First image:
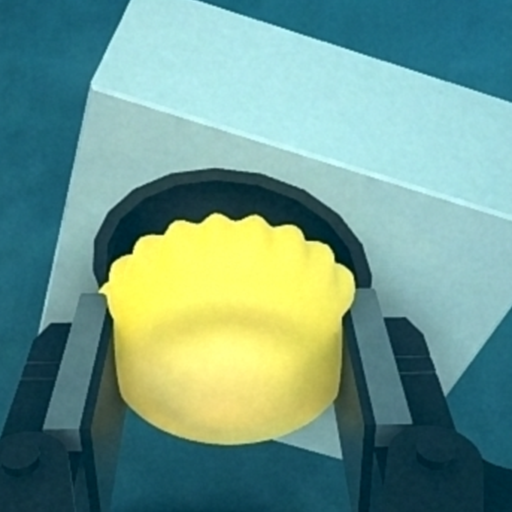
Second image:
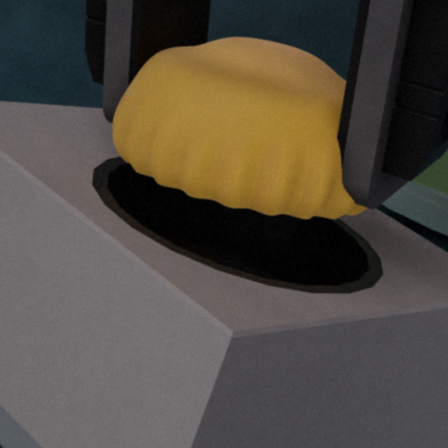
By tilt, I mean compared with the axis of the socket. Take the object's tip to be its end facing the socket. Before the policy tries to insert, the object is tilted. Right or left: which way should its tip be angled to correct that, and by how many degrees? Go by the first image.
Right, 7 degrees

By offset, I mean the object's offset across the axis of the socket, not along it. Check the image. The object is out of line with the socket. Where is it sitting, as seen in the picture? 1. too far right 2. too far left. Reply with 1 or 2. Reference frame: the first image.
1

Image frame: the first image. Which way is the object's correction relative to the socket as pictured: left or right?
Left

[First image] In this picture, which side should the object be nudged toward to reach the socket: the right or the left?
It should be nudged toward the left.

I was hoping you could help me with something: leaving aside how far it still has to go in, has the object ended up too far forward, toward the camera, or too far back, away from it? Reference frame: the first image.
forward

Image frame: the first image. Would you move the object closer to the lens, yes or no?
No
